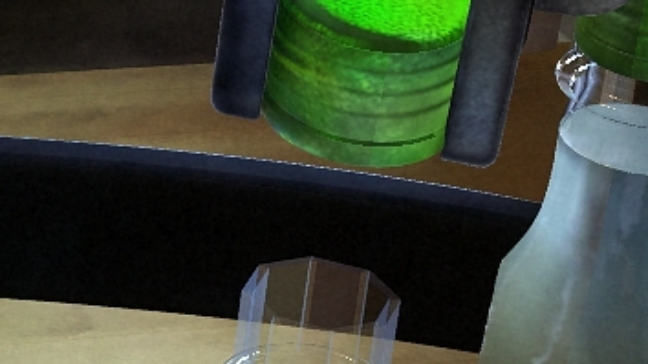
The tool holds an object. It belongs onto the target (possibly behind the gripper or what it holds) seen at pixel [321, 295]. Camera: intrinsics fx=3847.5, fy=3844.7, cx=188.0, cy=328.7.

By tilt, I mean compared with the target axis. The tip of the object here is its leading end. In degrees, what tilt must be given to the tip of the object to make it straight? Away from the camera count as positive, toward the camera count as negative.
-8°
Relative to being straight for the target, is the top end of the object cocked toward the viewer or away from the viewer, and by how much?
Toward the viewer, 8°
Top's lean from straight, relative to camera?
8° toward the camera.
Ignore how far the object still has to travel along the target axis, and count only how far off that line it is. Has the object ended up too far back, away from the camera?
Yes
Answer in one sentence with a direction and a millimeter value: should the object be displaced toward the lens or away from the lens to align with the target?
It should be displaced 1.9 mm toward the lens.
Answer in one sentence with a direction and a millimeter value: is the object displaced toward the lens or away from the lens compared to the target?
It is displaced 1.9 mm away from the lens.
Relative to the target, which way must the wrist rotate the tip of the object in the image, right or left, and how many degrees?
Right, 2 degrees
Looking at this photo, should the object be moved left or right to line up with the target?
It should be moved left.
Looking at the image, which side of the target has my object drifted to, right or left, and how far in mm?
Right, 1.1 mm
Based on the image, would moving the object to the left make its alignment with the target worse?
No
